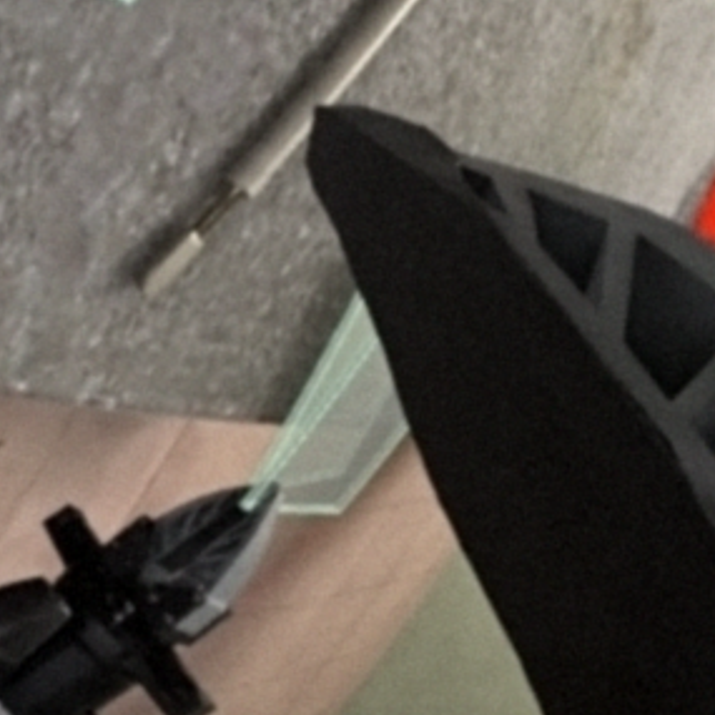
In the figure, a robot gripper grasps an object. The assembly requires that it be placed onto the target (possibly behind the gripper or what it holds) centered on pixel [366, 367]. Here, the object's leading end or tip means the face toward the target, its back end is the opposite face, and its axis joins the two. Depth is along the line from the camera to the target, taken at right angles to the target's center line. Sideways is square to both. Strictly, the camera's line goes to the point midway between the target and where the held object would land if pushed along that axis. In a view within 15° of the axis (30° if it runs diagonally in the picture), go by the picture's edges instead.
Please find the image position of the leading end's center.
(376, 398)
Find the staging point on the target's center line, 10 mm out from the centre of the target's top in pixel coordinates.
(380, 376)
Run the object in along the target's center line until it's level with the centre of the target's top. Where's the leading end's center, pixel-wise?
(351, 381)
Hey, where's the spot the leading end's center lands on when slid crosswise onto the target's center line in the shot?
(391, 383)
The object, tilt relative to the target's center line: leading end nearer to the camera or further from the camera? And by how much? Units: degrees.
Further, 5°
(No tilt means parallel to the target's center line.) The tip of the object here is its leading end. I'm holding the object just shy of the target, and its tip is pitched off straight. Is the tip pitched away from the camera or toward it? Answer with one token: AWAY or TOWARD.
AWAY
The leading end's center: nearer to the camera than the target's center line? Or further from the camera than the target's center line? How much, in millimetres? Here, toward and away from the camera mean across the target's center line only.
Can't tell exactly from this view: somewhere between 14.0 mm nearer and 0.0 mm. I'd look again from closer, or from another side.
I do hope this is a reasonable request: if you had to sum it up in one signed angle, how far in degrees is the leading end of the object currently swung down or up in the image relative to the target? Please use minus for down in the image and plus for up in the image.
+9°
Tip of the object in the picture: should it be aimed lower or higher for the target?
lower
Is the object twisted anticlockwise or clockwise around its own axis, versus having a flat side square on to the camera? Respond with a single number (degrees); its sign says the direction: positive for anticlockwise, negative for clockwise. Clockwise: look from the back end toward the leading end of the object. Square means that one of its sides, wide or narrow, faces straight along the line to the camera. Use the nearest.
19
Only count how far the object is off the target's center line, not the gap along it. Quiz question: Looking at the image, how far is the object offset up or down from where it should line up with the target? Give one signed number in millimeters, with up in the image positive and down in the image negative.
-10.4 mm
